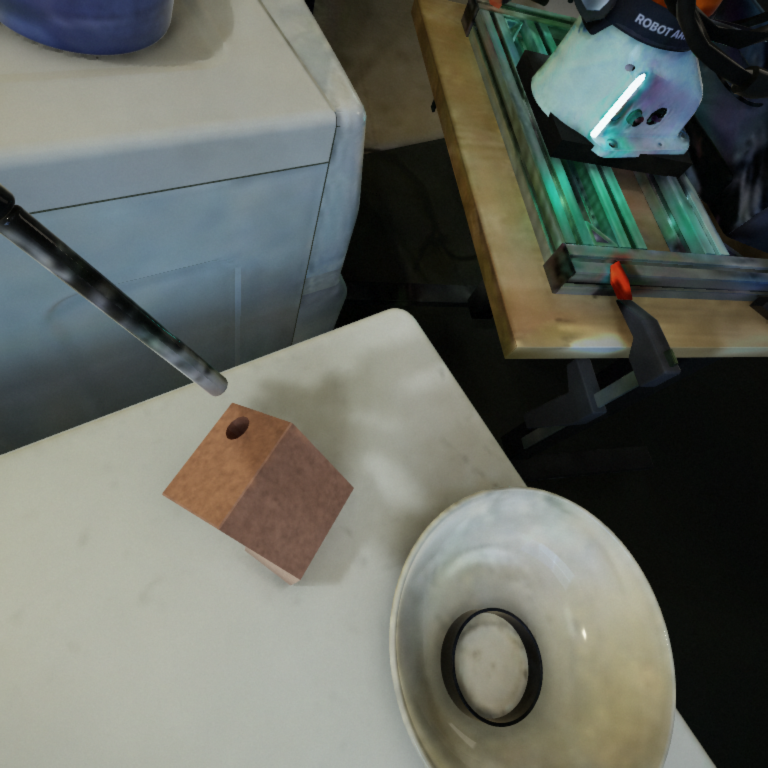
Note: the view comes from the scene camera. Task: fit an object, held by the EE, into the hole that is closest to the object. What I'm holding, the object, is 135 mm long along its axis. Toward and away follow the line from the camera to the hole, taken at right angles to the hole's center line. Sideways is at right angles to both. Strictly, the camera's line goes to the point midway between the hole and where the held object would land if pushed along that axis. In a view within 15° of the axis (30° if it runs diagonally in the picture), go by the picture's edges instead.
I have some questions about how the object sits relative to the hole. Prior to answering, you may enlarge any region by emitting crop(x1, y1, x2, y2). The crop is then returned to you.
crop(130, 290, 280, 440)
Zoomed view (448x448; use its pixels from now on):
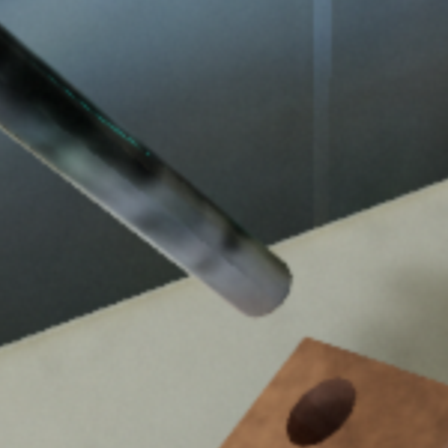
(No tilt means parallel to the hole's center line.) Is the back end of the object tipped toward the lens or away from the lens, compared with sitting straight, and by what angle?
Toward the lens, 3°
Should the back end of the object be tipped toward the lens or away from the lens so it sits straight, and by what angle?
Away from the lens, 3°
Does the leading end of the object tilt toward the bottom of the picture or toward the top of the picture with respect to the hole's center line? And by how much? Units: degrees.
4° up
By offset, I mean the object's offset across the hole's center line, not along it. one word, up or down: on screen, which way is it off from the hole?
up
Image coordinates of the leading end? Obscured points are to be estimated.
(270, 294)
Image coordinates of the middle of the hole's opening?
(321, 411)
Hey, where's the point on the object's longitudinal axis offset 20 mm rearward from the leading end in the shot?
(159, 205)
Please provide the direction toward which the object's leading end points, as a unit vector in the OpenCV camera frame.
[0.39, 0.53, 0.75]
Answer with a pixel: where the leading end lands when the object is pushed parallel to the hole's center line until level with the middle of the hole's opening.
(351, 371)
